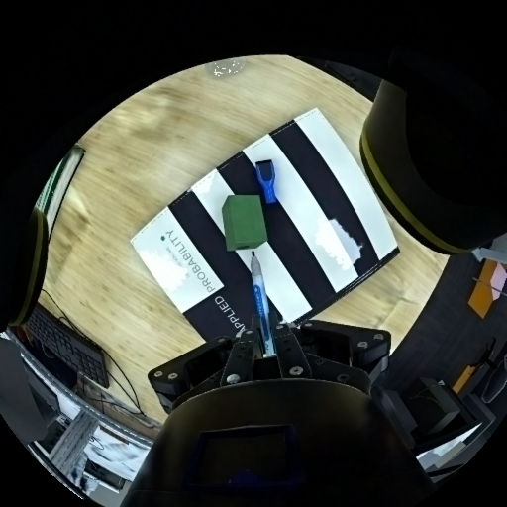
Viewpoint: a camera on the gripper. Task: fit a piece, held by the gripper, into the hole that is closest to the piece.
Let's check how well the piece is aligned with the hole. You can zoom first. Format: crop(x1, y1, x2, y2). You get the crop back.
crop(200, 200, 300, 300)
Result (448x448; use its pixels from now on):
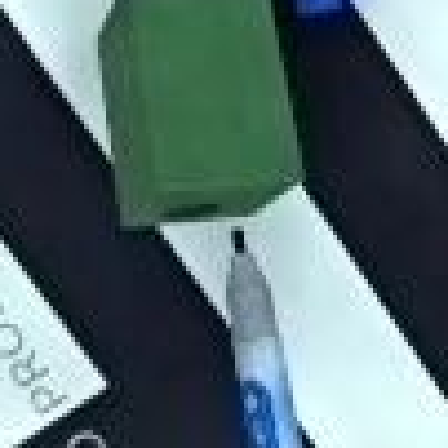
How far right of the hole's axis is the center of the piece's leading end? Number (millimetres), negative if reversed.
+8.1
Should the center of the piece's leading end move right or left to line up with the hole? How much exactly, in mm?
left, 8.1 mm
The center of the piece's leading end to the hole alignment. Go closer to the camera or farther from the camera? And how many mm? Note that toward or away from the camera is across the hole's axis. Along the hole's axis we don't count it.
Can't tell exactly from this view: probably between 15.0 mm closer and 3.0 mm farther. I'd look again from closer, or from another side.
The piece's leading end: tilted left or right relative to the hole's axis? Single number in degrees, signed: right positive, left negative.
-1
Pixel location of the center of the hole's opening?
[191, 211]
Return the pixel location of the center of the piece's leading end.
[236, 228]
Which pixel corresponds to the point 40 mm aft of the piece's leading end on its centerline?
[274, 431]
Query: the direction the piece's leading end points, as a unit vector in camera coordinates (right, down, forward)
[-0.18, -0.97, 0.16]
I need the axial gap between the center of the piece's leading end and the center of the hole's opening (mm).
4.1 mm
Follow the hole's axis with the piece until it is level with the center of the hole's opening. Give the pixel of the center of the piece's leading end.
[232, 207]
